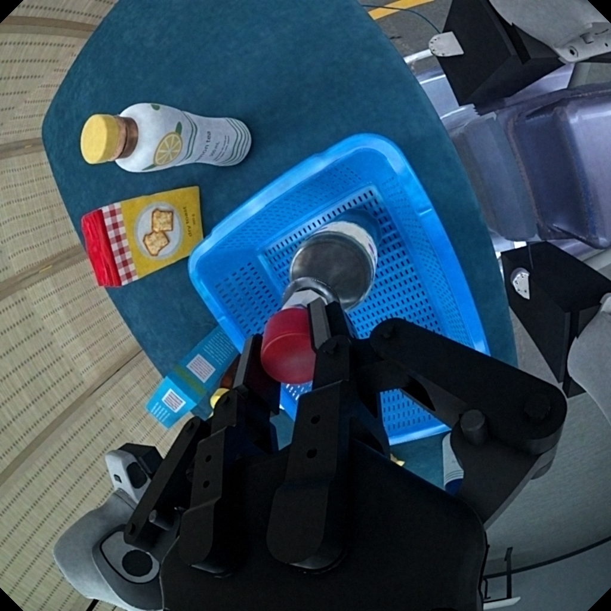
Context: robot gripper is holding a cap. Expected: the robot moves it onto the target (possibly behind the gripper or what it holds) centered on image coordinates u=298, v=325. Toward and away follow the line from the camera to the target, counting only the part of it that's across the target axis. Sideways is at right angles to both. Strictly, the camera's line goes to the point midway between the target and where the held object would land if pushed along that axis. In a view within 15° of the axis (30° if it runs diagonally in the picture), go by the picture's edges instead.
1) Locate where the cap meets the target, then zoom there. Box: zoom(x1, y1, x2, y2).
zoom(250, 280, 350, 380)
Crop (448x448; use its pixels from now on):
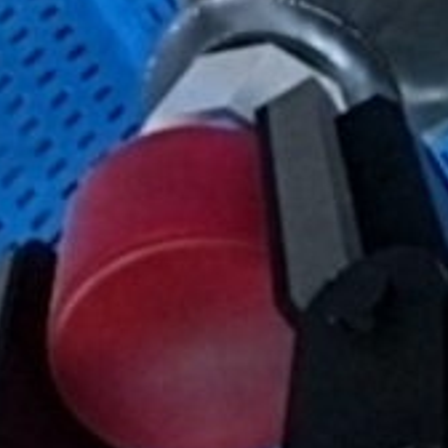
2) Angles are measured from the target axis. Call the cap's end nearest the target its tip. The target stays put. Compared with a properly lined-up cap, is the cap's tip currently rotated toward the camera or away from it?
The tip is rotated 9° away from the camera.
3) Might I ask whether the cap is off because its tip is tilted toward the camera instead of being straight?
No
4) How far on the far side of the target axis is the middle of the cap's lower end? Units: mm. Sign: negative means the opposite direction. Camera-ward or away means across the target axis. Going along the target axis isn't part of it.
2
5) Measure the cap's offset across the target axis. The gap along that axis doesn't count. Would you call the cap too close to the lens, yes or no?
No
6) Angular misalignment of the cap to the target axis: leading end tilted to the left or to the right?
left
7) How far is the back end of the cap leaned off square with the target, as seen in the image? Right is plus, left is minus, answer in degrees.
17°
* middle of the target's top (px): (218, 203)
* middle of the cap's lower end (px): (198, 245)
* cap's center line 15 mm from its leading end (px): (200, 327)
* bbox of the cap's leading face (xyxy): [62, 124, 333, 354]
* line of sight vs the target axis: 35 degrees
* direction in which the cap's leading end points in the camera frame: [-0.04, -0.45, 0.89]
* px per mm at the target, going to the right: 9.0
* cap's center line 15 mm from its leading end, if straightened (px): (150, 323)
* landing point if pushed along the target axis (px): (213, 221)
